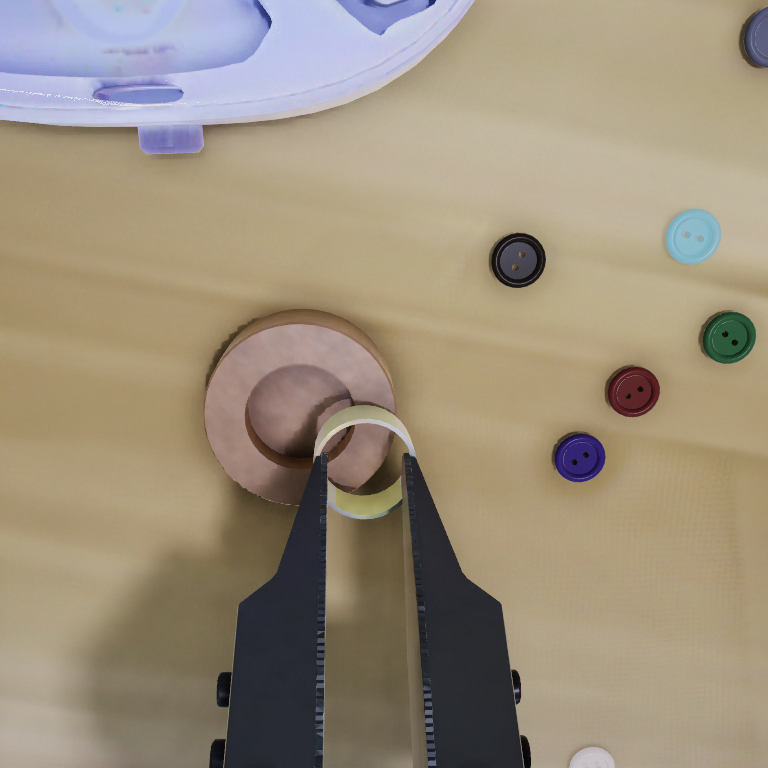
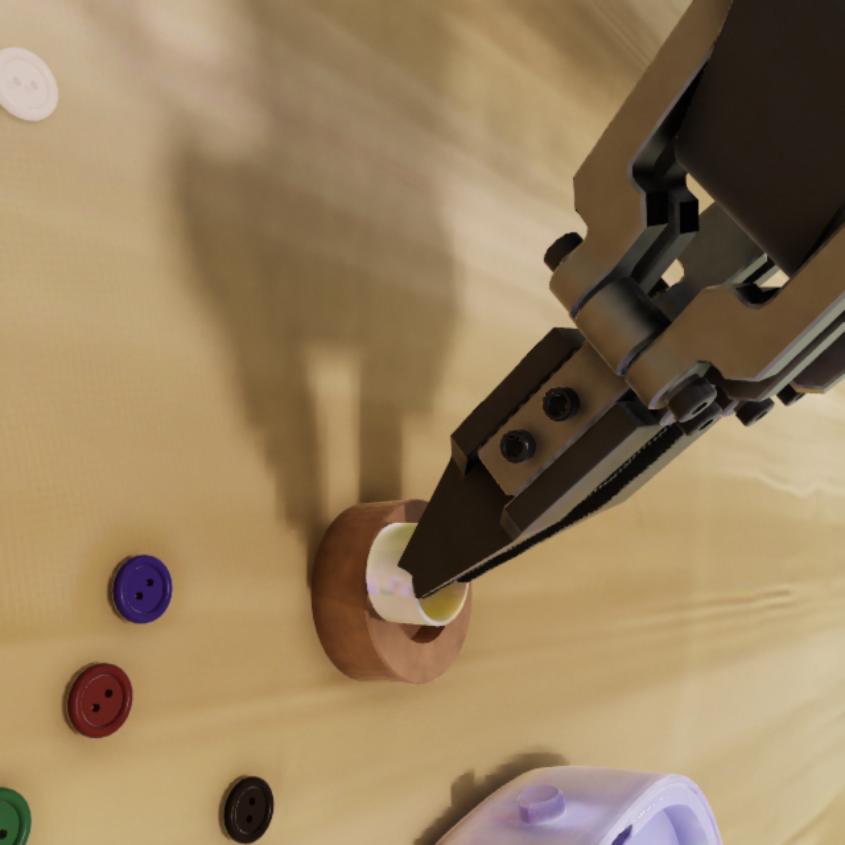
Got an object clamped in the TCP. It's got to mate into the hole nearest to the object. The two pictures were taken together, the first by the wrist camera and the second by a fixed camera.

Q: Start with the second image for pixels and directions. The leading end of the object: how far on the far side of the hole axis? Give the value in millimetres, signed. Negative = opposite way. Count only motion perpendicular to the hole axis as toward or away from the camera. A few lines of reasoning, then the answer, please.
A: The second image: leading end at [397, 572], hole at [423, 590]
The first image: leading end at [363, 452], hole at [300, 417]
Let g be the gap along the axis, d the offset away from the second image's camera, and s the offset downward in the second image
s ≈ -3.8 mm
In the second image it looks -5.2 mm out along the axis: 0.81 g + 0.58 d + 0.01 s = -5.2
In the first image it looks 13.4 mm across the axis (right is positive): -1.0 d + 0.03 s = 13.4
Solving: g = 3.3 mm, d = -13.5 mm
=> -13.5

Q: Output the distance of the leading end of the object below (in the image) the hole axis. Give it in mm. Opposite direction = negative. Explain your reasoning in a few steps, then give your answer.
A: Leading end at [397, 572], hole at [423, 590]
Gap along the axis ≈ 3.4 mm
Pushed straight in, it lands at [383, 572]
Its miss has a component of 18.5 px toward the top of the picture
Scale that way ≈ 4.89 px/mm
Offset = 18.5 / 4.89 = 3.8 mm
=> -3.8

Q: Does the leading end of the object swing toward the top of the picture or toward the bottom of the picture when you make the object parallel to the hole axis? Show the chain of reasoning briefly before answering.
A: Leading end at [397, 572]
10 mm back along its center line: [438, 574]
If it were straight, that would be at [438, 570]
The difference has a component of 3.5 px toward the bottom of the picture
At about 5.23 px/mm, that's 3.5 / 5.23 = 0.7 mm
Its rear end leans asin(0.7 / 10) = 4° that way, so its leading end points toward the top of the picture
=> down
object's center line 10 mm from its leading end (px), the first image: [365, 468]
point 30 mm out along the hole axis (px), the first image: [291, 474]
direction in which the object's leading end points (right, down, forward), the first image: [-0.06, -0.21, 0.98]
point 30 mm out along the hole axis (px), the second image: [548, 587]
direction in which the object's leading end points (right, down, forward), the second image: [-0.81, 0.05, 0.58]
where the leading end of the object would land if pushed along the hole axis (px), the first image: [363, 446]

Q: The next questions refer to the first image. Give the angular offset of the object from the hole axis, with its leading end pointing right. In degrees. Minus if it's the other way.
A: -1

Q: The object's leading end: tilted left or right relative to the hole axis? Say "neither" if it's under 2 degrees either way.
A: neither
